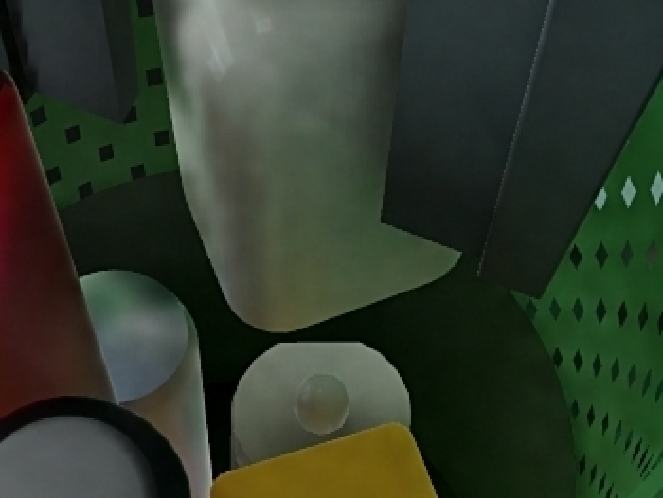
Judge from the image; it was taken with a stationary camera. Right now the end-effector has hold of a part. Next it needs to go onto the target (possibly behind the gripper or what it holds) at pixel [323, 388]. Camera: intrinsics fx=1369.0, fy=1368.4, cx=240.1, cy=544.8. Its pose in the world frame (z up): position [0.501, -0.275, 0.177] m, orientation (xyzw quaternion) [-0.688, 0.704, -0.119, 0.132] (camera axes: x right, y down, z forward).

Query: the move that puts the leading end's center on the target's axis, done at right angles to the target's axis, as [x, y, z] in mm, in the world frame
[1.2, -1.3, 0.0]
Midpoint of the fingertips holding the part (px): (309, 43)

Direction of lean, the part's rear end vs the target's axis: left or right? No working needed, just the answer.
Left

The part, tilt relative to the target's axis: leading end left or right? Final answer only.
Right

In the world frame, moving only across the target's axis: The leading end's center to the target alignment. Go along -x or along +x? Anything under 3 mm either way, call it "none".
none
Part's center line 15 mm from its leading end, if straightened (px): (329, 94)

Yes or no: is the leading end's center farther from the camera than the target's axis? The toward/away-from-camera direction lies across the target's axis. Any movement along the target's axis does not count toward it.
No

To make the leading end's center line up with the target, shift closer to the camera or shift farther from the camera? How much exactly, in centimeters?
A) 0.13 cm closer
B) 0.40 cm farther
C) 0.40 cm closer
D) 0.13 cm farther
D

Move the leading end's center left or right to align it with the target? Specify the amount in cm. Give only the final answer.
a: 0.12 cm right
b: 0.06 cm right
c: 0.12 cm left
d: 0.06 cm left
a
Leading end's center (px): (322, 208)

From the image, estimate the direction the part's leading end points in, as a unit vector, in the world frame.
[0.07, -0.04, -1.00]
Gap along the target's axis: 3.65 cm
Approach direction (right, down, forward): [0.02, 0.35, 0.94]
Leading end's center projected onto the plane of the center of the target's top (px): (311, 398)

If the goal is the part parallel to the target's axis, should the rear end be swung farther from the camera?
Yes
